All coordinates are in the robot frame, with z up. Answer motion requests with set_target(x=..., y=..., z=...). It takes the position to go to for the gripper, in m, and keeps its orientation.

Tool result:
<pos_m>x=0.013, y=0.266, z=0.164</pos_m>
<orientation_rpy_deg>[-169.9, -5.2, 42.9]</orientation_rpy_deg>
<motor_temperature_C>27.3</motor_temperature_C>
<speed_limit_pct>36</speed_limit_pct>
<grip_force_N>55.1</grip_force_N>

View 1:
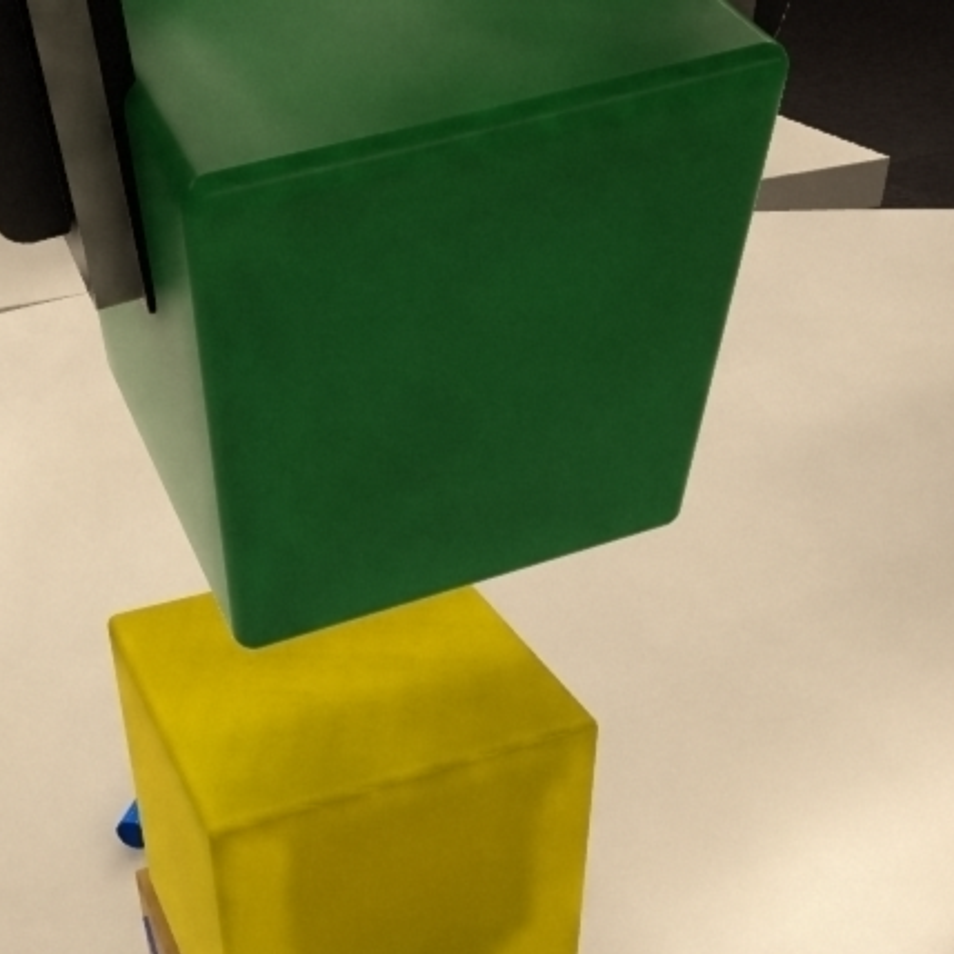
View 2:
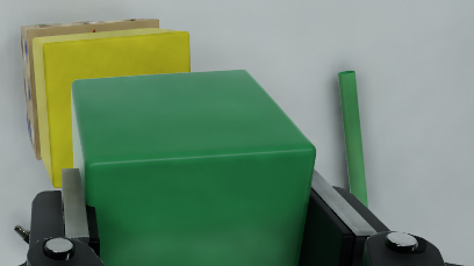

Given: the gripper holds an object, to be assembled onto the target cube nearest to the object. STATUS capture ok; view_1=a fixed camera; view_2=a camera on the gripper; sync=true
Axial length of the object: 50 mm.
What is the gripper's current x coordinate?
0.013 m

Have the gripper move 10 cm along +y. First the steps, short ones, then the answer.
Now at x=0.013, y=0.266, z=0.164
Move by x=0.000, y=0.100, z=0.000
x: 0.013 + 0.000 = 0.013
y: 0.266 + 0.100 = 0.366
z: 0.164 + 0.000 = 0.164
Answer: set_target(x=0.013, y=0.366, z=0.164)
